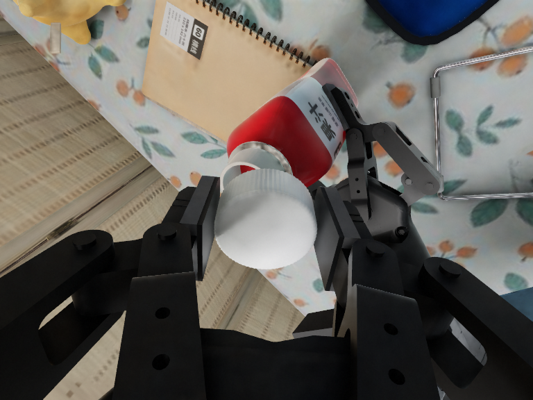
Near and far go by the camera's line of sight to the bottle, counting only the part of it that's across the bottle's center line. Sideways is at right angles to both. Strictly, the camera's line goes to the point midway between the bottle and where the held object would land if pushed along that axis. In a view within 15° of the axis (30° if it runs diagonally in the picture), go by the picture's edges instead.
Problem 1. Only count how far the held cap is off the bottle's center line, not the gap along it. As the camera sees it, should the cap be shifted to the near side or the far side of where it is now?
the far side
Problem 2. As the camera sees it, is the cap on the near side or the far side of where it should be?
the near side
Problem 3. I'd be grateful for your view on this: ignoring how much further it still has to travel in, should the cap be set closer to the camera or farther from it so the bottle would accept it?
farther
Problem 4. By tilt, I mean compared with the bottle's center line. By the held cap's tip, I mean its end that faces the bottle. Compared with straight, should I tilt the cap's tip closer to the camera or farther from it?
Closer to the camera.
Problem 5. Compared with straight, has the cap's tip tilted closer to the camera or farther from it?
Farther from the camera.
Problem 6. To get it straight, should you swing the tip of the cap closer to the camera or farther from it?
closer
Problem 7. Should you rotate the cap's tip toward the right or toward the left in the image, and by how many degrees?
Toward the right, 17°
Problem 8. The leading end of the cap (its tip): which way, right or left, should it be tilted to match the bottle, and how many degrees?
Right, 17°
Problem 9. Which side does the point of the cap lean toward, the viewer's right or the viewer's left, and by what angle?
The viewer's left, 17°
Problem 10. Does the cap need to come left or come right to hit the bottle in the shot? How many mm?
Left, 13 mm
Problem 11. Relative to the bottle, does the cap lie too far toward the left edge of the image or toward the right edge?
It lies too far toward the right edge.
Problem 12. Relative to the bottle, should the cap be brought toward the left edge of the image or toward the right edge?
It should be brought toward the left edge.
